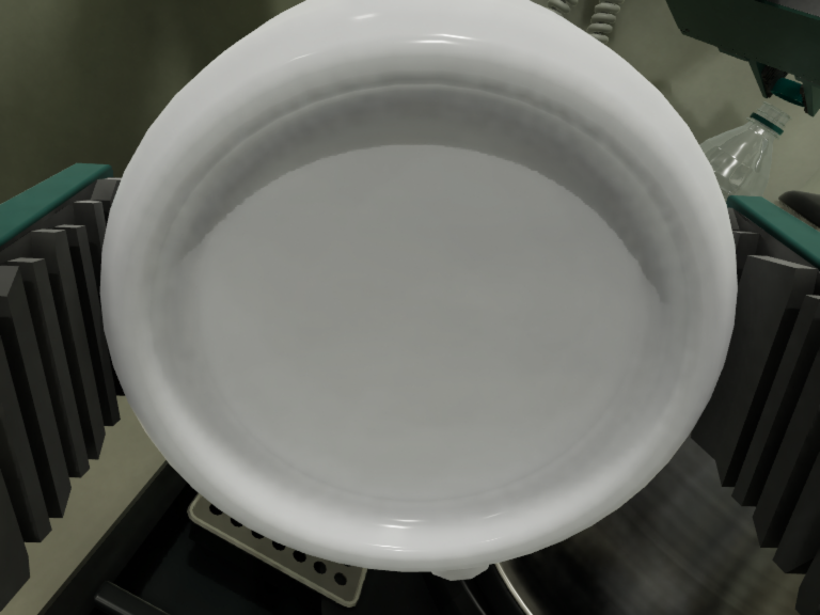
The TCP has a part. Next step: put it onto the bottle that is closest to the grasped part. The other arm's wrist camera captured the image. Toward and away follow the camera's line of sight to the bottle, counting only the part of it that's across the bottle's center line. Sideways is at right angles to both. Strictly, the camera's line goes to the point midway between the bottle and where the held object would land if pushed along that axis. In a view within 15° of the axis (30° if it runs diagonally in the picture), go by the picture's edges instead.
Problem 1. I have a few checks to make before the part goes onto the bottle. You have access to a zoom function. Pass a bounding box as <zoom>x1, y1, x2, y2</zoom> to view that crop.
<zoom>710, 50, 820, 160</zoom>
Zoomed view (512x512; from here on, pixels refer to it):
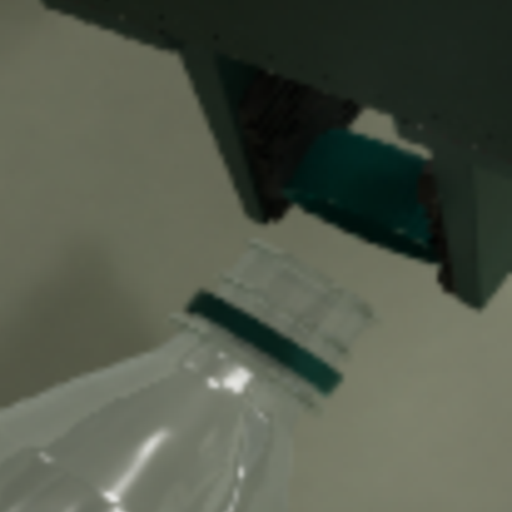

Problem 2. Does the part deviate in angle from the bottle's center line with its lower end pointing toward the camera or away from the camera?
Toward

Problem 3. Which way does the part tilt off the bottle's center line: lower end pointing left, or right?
Right
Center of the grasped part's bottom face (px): [366, 228]
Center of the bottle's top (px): [316, 277]
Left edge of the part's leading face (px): [281, 191]
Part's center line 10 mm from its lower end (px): [400, 175]
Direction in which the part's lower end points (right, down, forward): [-0.41, 0.84, 0.35]
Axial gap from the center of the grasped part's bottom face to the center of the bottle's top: 11 mm
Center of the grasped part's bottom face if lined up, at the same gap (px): [360, 222]
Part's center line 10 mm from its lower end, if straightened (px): [407, 178]
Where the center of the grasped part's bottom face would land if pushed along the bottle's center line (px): [322, 283]
